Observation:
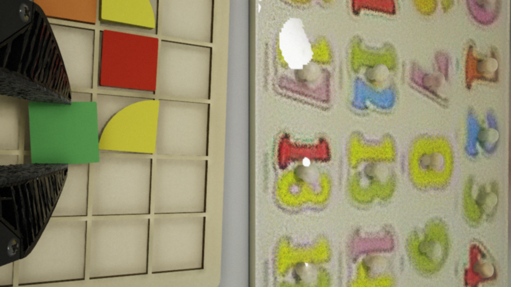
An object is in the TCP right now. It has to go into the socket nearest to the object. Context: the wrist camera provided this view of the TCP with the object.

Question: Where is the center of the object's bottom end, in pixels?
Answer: (64, 133)
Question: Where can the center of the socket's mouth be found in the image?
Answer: (59, 120)
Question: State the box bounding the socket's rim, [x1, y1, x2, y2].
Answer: [23, 87, 92, 152]
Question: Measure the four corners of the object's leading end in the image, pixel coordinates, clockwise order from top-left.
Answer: (28, 102), (94, 102), (97, 161), (31, 165)
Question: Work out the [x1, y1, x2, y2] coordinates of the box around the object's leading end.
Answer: [28, 102, 97, 165]
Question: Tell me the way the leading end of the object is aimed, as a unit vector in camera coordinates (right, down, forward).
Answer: [-0.47, -0.01, 0.88]
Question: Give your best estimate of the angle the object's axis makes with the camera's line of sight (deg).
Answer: 5°
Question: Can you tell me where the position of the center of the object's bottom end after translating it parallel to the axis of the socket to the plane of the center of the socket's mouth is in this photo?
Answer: (61, 133)
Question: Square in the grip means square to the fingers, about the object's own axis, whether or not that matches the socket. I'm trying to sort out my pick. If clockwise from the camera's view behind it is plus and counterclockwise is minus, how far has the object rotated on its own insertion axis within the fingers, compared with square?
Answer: -5°
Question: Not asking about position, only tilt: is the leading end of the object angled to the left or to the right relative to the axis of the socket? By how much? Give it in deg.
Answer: Left, 1°
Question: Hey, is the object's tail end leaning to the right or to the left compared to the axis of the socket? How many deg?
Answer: Right, 1°
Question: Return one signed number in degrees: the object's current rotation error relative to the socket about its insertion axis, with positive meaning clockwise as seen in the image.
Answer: -5
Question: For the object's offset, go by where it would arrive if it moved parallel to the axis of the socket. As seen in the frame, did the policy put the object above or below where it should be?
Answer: Below
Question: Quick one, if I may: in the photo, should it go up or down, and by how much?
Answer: Up, 5.8 mm
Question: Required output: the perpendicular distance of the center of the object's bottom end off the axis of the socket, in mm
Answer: 5.9 mm
